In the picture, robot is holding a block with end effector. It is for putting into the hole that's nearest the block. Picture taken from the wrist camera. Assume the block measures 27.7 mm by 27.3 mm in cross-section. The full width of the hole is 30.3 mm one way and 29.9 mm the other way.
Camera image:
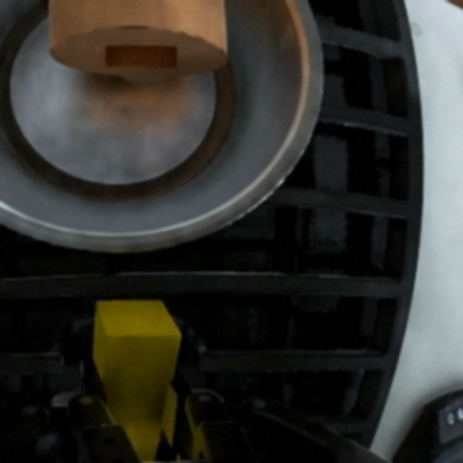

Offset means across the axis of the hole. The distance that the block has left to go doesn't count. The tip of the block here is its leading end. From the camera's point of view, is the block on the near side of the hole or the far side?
The near side.
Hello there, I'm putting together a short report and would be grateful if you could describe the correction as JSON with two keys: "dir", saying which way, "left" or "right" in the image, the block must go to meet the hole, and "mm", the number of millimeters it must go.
{"dir": "left", "mm": 1.6}
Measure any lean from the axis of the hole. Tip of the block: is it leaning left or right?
Right.
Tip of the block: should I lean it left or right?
Left.
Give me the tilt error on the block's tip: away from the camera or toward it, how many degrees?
Toward the camera, 8°
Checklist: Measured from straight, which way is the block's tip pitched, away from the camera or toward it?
The tip is pitched 8° toward the camera.
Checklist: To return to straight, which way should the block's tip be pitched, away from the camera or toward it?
The tip should be pitched 8° away from the camera.
